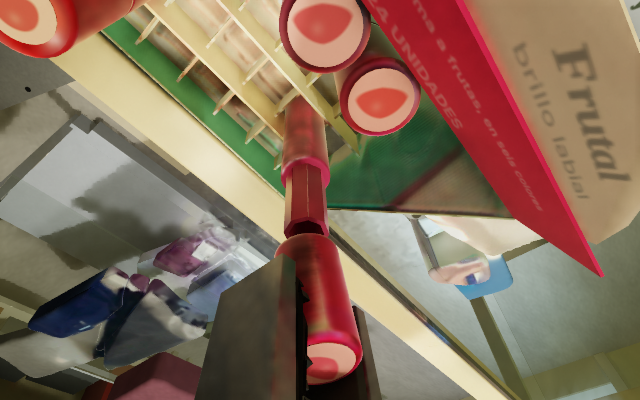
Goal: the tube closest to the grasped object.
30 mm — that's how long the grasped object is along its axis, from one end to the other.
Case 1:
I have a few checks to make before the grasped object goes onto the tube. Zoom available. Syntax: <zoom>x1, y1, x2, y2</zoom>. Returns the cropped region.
<zoom>150, 120, 430, 400</zoom>
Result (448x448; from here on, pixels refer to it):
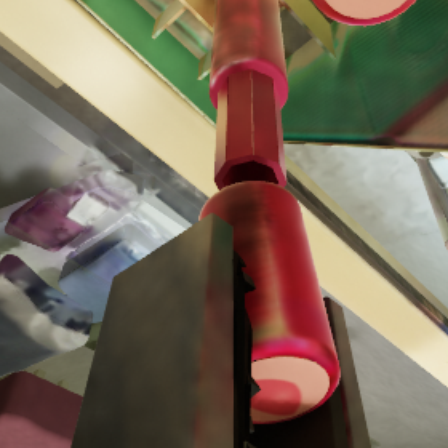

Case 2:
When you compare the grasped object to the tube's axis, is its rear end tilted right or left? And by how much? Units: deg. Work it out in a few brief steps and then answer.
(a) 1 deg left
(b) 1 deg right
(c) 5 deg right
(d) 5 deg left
Leading end at [250, 218]
30 mm back along its center line: [273, 389]
If it were straight, that would be at [253, 399]
The difference has a component of 20.0 px right
At about 8.12 px/mm, that's 20.0 / 8.12 = 2.5 mm
Its rear end leans asin(2.5 / 30) = 5° that way, so its leading end points left
So: c

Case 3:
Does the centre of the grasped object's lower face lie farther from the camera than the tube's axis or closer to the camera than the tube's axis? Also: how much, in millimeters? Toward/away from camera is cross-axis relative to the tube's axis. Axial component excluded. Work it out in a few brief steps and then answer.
Leading end at [250, 218], tube at [250, 181]
Gap along the axis ≈ 8.9 mm
Pushed straight on, it lands at [249, 181]
Its miss has a component of 0.7 px closer to the camera
Scale that way ≈ 4.09 px/mm
Offset = 0.7 / 4.09 = 0.2 mm
So: closer, 0.2 mm

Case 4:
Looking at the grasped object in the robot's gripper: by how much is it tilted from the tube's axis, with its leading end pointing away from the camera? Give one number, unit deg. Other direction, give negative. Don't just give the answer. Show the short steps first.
Leading end at [250, 218]
30 mm back along its center line: [273, 389]
If it were straight, that would be at [253, 399]
The difference has a component of 8.0 px closer to the camera
At about 3.99 px/mm, that's 8.0 / 3.99 = 2.0 mm
Its rear end leans asin(2.0 / 30) = 4° that way, so its leading end points farther from the camera
So: 4

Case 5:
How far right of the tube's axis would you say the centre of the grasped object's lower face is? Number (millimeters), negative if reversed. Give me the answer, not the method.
-0.2
